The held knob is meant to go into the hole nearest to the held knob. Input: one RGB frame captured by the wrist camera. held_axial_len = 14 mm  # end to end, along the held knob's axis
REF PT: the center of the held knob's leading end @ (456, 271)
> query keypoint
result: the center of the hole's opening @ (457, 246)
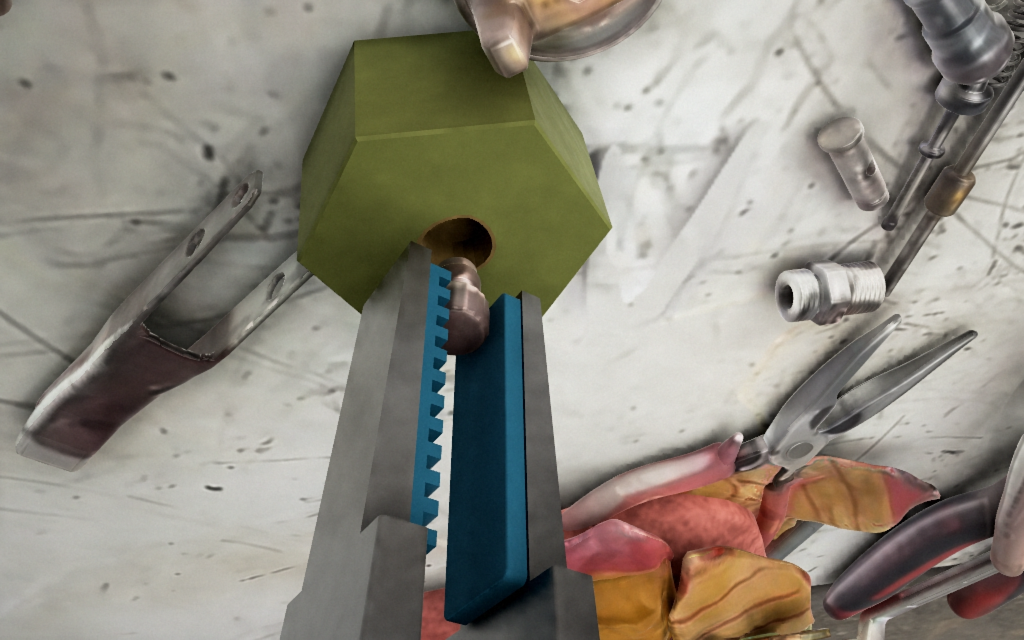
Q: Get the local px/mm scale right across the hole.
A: 5.7
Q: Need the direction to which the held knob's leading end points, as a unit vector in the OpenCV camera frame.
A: [-0.01, -0.74, 0.67]
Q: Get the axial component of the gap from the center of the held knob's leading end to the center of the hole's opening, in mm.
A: 8 mm
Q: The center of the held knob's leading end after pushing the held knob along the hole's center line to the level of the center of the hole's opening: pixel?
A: (452, 238)
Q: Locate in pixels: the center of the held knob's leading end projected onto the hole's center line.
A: (461, 279)
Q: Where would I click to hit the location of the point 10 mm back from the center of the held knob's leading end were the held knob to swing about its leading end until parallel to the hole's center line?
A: (461, 315)
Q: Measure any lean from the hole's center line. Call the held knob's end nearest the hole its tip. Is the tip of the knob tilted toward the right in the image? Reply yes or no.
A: yes
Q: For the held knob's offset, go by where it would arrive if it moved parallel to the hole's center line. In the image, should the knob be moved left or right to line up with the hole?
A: Right
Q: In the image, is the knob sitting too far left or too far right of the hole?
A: Left
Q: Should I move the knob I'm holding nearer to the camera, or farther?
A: I should move it farther.
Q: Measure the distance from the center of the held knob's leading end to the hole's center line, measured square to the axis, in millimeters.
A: 2 mm
